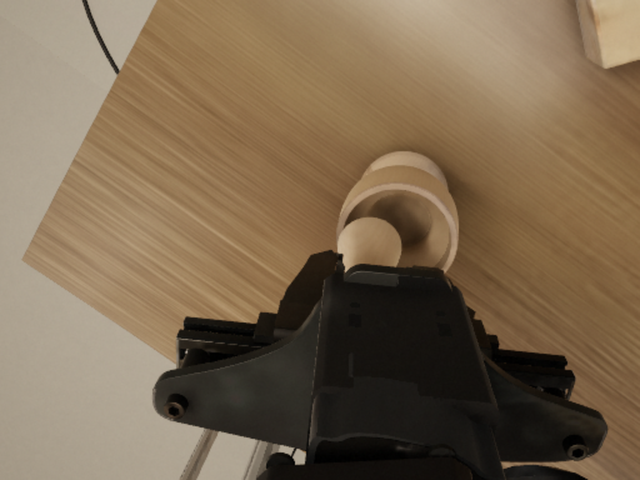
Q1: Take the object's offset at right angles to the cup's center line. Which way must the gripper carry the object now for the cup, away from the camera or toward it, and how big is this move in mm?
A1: Toward the camera, 3 mm.
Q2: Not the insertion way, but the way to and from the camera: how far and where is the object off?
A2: 3 mm too far from the camera
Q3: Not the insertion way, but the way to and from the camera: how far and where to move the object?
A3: 3 mm closer to the camera
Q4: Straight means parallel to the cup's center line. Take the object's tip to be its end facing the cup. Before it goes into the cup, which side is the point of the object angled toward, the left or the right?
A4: It's angled toward the left.
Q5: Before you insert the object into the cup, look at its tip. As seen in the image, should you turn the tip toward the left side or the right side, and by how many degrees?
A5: The right side, 5.0 degrees
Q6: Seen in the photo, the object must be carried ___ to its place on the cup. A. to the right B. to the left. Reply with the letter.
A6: A
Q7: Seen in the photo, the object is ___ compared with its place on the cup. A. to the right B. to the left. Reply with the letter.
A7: B
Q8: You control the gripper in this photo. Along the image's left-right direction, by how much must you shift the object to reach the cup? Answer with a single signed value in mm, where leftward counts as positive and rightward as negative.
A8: -10 mm
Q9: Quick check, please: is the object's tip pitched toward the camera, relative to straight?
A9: No
